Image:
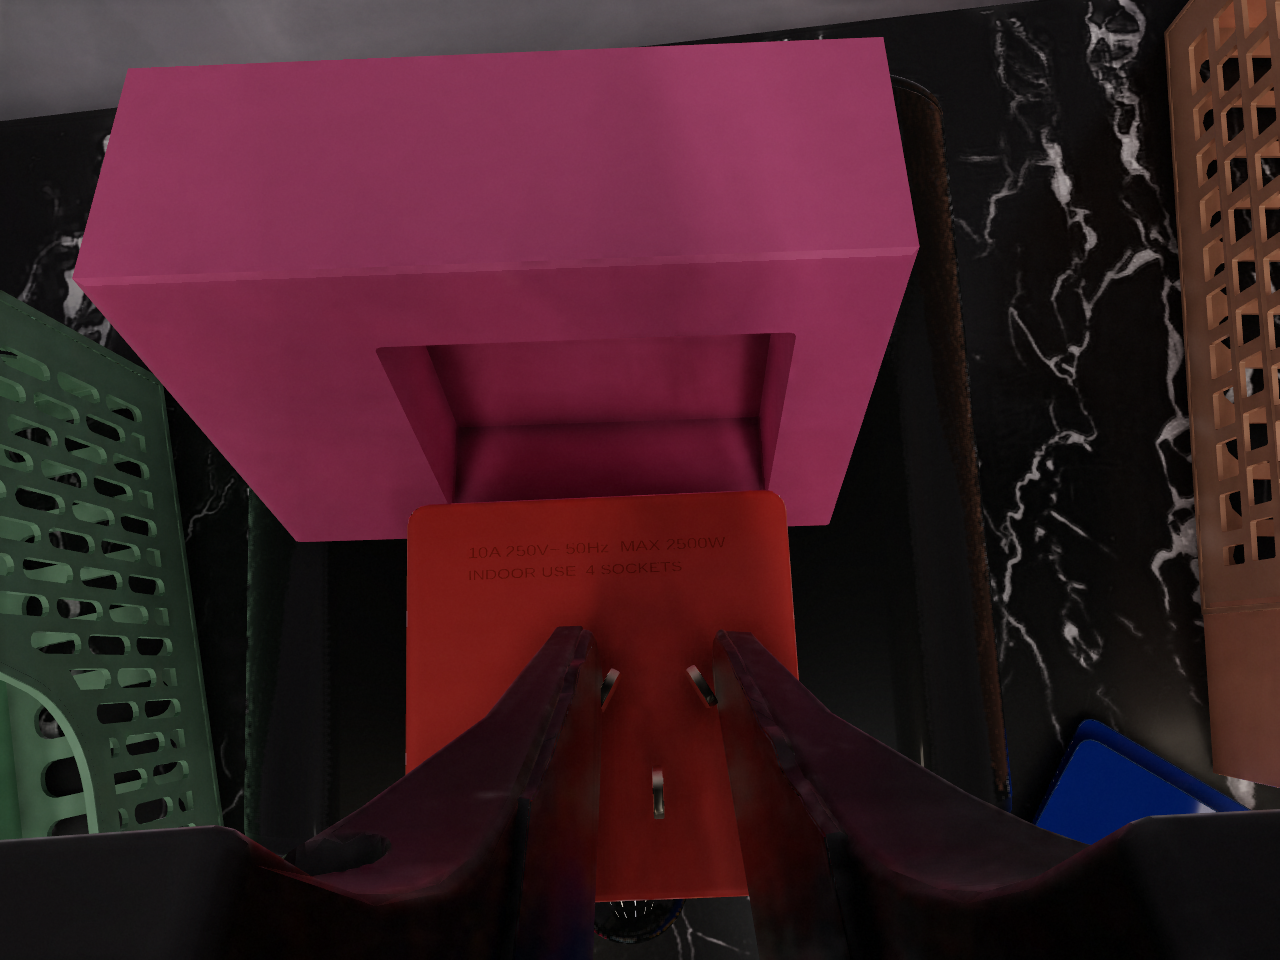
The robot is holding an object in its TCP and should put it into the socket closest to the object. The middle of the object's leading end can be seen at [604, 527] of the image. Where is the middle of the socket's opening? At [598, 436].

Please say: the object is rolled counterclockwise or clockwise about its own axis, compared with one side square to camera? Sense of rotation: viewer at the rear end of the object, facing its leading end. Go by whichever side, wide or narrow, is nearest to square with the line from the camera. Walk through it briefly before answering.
Across its leading end, its midline runs from [446, 534] to [763, 520]
Square to the camera, that would run from [444, 532] to [762, 521]
So it's rolled about 2° counterclockwise
Answer: counterclockwise

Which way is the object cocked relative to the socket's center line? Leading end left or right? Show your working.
Leading end at [604, 527]
50 mm back along its center line: [614, 809]
If it were straight, that would be at [606, 807]
The difference has a component of 8.3 px right
At about 5.92 px/mm, that's 8.3 / 5.92 = 1.4 mm
Its rear end leans asin(1.4 / 50) = 2° that way, so its leading end points left
Answer: left

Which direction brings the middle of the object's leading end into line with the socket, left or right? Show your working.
Leading end at [604, 527], socket at [598, 436]
Gap along the axis ≈ 7.6 mm
Pushed straight in, it lands at [604, 490]
Its miss has a component of 5.6 px right
Scale that way ≈ 5.6 px/mm
Offset = 5.6 / 5.6 = 1.0 mm
Answer: left

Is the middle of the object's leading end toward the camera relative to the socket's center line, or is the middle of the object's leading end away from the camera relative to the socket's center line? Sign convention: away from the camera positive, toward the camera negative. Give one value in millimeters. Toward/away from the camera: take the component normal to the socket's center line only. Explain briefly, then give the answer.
Leading end at [604, 527], socket at [598, 436]
Gap along the axis ≈ 7.6 mm
Pushed straight in, it lands at [604, 490]
Its miss has a component of 53.6 px away from the camera
Scale that way ≈ 2.53 px/mm
Offset = 53.6 / 2.53 = 21.2 mm
Answer: 21.2

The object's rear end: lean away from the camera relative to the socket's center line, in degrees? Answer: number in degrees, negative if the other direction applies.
13

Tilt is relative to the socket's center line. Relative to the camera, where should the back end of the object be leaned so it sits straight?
Toward the camera

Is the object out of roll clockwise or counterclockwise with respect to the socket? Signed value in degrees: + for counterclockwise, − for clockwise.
-1
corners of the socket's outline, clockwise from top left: [373, 347], [796, 332], [765, 502], [452, 512]
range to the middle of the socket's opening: 17.7 cm
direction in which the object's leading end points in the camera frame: [-0.04, -0.98, 0.22]
